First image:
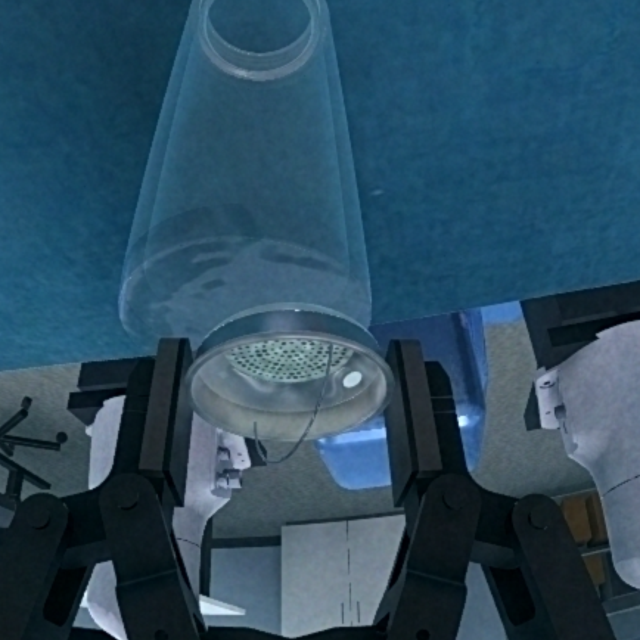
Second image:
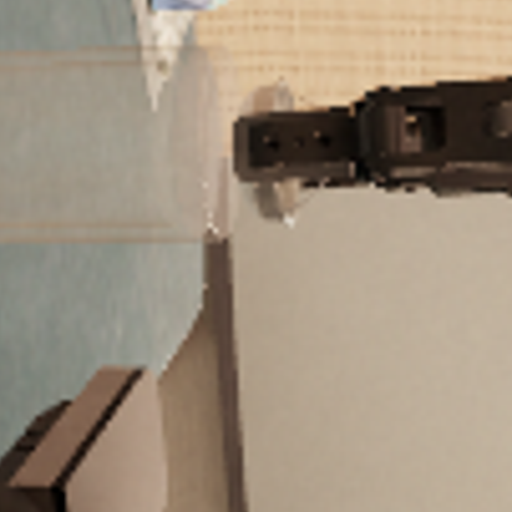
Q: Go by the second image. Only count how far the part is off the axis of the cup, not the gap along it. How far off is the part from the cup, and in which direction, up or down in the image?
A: 4.0 mm down
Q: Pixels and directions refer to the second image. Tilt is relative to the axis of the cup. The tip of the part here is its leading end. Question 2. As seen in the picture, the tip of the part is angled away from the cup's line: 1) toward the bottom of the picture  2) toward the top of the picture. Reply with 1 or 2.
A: 1
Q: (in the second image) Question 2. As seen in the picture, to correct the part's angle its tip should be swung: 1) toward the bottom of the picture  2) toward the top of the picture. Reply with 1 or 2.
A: 2
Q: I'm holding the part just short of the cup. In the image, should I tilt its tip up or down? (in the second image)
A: Up
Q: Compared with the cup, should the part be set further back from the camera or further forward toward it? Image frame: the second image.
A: Further forward
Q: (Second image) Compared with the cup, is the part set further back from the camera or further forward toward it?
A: Further back
